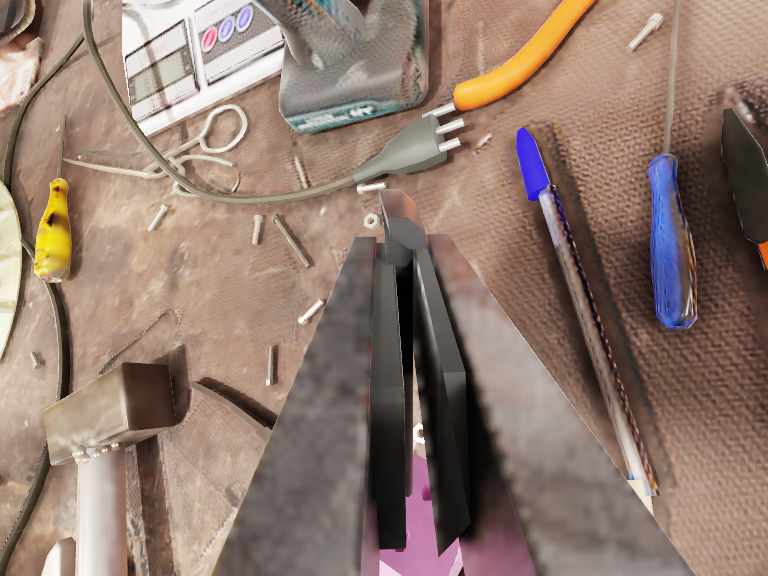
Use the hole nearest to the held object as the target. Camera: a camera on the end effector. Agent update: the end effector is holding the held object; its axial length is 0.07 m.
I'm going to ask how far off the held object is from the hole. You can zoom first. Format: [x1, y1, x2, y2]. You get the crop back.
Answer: [320, 370, 510, 560]
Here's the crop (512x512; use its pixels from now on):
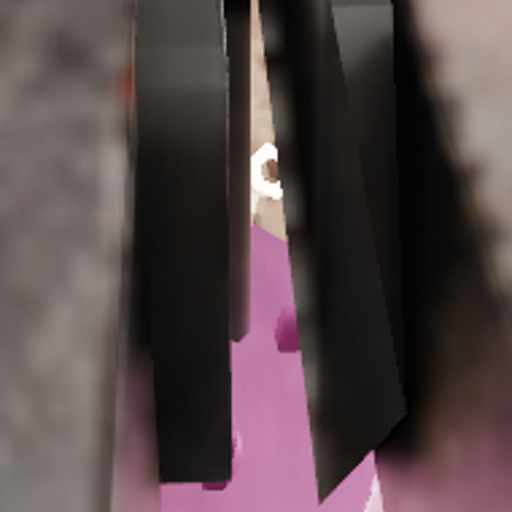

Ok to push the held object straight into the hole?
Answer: Not yet. Tilt the held object's rear end 10° right, pivoting on its leading end. Then slide it straight in.
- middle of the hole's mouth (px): (219, 458)
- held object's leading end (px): (242, 334)
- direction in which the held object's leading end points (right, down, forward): [0.06, 0.88, 0.47]
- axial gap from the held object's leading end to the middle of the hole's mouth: 17.6 mm
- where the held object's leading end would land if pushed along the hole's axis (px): (215, 451)
